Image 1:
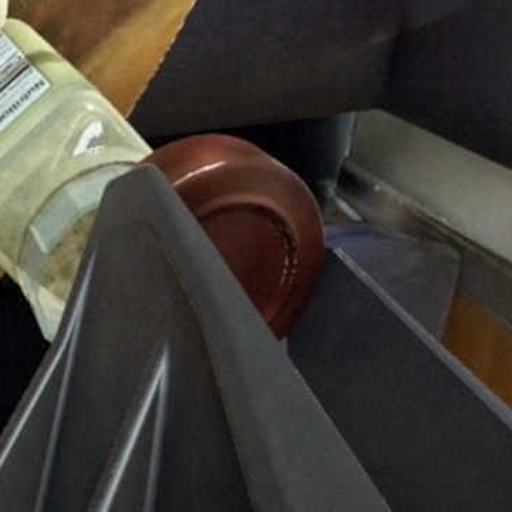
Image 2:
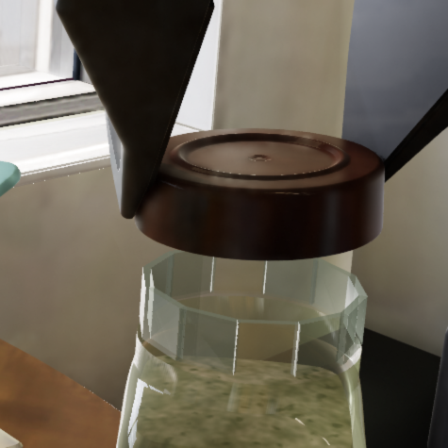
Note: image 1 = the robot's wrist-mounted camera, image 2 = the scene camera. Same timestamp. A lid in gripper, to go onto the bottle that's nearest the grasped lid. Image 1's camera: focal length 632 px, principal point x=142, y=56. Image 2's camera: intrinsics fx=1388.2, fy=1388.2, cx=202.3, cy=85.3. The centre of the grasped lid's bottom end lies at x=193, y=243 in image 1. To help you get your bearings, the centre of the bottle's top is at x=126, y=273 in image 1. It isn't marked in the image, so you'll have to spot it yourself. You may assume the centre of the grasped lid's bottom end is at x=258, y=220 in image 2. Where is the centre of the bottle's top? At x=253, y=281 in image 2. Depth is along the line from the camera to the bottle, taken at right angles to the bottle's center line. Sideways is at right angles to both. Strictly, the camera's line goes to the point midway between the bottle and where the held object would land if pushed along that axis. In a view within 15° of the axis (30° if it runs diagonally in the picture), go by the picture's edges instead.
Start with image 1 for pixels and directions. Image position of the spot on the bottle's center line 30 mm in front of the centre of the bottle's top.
x=202, y=385
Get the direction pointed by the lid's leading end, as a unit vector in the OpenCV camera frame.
[-0.39, -0.24, 0.89]
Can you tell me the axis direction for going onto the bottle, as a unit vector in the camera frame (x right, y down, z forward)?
[-0.42, -0.29, 0.86]
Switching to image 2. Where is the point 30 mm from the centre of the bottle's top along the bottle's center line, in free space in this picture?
x=268, y=112
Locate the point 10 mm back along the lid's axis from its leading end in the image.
x=259, y=167
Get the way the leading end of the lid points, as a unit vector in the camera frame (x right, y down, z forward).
[-0.01, 0.98, 0.21]
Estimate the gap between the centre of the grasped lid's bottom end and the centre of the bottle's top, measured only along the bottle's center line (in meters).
0.0066 m
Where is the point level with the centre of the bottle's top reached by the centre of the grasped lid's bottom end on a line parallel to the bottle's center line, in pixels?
x=254, y=255
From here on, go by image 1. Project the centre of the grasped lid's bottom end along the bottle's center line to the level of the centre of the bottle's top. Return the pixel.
x=176, y=225
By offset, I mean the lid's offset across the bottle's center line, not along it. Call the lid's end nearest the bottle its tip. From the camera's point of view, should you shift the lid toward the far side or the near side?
The far side
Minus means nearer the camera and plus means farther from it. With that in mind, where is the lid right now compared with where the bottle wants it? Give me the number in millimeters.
-1.0 mm
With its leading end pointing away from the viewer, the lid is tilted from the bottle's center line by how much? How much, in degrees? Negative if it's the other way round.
4
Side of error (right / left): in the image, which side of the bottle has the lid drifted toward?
Right
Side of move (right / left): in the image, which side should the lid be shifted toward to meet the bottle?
Left
